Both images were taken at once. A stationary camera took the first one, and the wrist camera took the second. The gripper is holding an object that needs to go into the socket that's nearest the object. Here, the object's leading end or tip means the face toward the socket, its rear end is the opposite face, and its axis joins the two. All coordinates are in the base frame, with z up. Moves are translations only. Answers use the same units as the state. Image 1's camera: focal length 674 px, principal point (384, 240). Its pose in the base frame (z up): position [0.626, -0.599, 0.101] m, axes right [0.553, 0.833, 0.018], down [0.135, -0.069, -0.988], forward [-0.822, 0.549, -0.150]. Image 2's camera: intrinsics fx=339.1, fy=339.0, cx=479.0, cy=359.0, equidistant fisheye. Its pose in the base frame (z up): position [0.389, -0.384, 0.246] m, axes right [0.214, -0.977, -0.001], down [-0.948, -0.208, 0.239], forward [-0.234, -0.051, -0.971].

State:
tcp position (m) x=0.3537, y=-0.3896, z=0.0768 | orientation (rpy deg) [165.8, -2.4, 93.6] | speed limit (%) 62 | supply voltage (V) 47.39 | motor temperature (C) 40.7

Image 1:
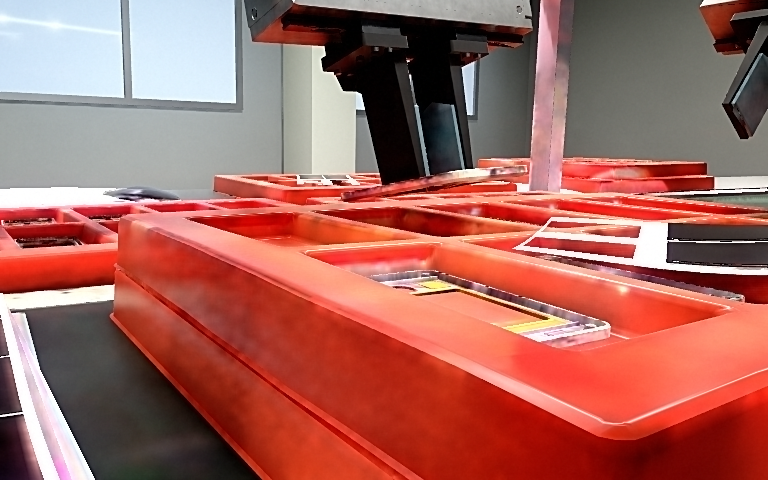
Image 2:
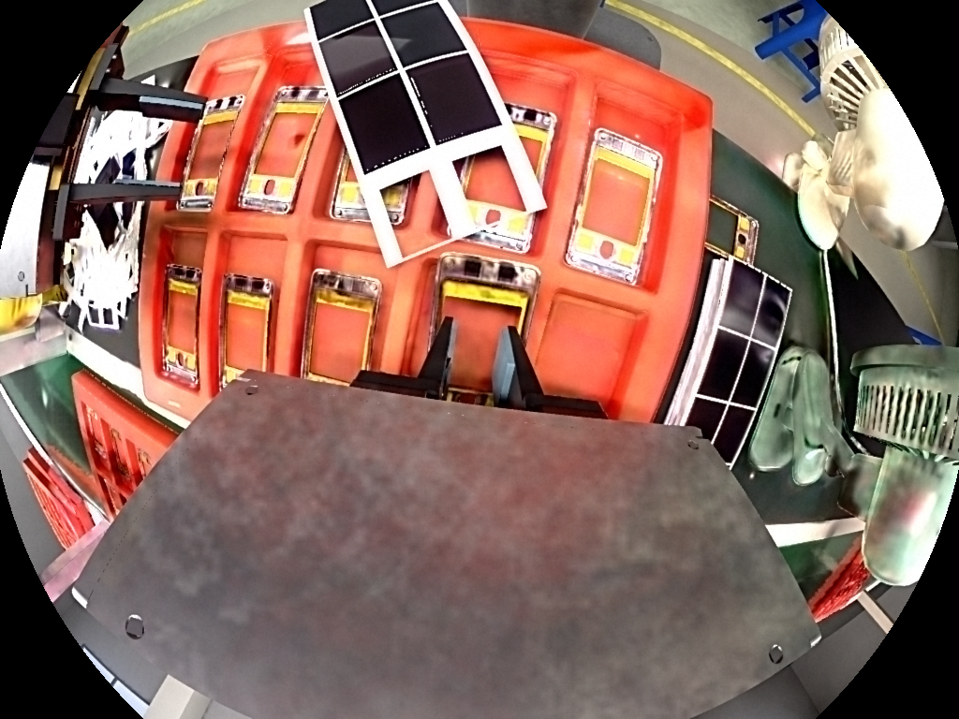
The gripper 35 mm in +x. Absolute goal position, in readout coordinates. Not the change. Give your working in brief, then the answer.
Now at x=0.3537, y=-0.3896, z=0.0768
Move by x=0.0350, y=0.0000, z=0.0000
x: 0.3537 + 0.0350 = 0.3887
y: -0.3896 + 0.0000 = -0.3896
z: 0.0768 + 0.0000 = 0.0768
Answer: x=0.3887, y=-0.3896, z=0.0768

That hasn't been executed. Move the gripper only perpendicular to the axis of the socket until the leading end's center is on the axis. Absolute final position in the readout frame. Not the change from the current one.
x=0.3320, y=-0.3816, z=0.0768
